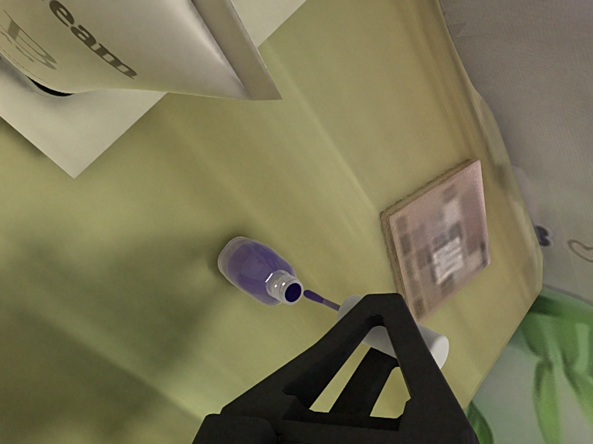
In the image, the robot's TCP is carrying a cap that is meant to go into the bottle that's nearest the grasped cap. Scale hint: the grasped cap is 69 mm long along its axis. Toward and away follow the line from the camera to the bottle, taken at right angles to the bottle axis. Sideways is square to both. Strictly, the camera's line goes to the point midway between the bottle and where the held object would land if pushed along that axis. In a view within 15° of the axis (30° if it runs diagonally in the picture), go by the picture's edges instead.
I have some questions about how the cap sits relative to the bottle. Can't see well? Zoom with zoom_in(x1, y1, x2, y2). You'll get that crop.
zoom_in(270, 260, 370, 360)
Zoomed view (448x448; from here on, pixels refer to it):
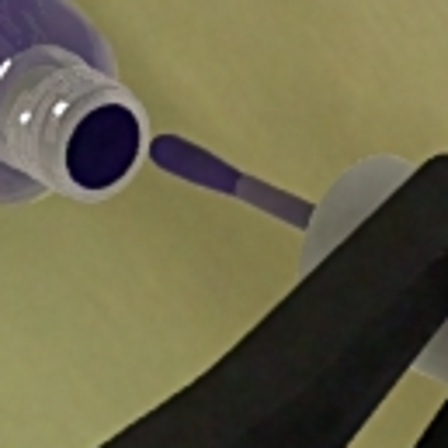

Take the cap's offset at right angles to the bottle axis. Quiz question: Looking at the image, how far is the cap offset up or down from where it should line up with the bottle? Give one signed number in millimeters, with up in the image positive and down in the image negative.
+2.8 mm

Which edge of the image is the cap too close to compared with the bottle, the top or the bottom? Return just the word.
top

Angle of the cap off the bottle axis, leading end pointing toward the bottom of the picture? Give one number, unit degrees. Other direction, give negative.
+4

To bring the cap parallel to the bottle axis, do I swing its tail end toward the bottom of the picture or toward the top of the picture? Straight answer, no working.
Down

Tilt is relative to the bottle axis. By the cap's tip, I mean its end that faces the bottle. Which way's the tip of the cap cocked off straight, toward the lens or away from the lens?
Toward

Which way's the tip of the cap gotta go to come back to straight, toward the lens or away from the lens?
Away

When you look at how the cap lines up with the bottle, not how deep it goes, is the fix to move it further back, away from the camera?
No

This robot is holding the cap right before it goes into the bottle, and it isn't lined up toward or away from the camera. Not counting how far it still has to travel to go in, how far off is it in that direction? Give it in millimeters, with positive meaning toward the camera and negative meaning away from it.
-6.1 mm
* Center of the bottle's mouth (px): (103, 147)
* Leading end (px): (158, 147)
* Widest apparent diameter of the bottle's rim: 90 px
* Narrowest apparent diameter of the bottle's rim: 67 px
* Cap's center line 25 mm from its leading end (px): (339, 231)
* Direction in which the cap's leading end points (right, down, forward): [-0.66, -0.20, 0.72]
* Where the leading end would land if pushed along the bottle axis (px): (156, 146)
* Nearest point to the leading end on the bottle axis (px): (105, 148)
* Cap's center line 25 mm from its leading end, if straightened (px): (315, 239)
